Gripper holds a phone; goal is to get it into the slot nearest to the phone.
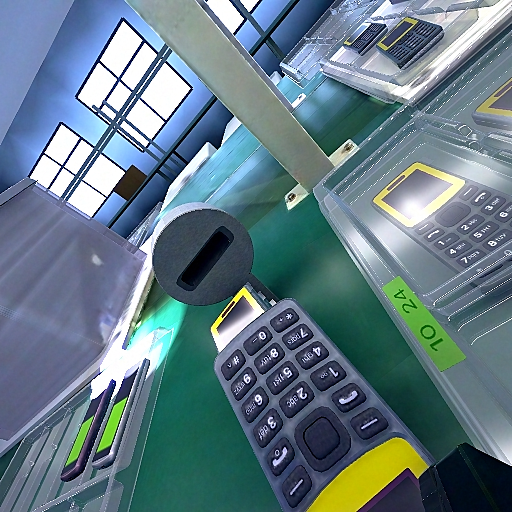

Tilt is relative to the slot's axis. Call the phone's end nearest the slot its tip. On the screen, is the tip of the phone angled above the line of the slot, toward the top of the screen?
Yes
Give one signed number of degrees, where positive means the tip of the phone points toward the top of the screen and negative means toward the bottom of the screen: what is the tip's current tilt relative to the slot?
21
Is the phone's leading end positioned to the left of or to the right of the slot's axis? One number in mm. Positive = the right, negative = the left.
0.5
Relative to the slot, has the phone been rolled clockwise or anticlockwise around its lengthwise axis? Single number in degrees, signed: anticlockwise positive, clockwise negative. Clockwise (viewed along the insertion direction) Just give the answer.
-9
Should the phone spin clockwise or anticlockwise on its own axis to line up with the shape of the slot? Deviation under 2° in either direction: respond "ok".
anticlockwise
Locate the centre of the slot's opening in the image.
(205, 259)
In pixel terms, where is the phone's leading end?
(251, 327)
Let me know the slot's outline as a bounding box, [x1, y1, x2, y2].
[181, 231, 229, 285]
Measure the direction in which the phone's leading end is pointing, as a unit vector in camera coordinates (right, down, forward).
[-0.50, -0.57, 0.65]
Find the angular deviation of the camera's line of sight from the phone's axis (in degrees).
59
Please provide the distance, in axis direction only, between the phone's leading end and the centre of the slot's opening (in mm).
109.9
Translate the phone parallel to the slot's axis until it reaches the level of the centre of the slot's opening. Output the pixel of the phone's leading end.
(206, 259)
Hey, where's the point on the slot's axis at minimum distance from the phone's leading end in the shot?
(250, 327)
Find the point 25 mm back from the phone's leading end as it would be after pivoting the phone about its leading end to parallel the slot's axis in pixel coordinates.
(272, 358)
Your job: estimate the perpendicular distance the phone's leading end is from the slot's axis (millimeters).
0.5
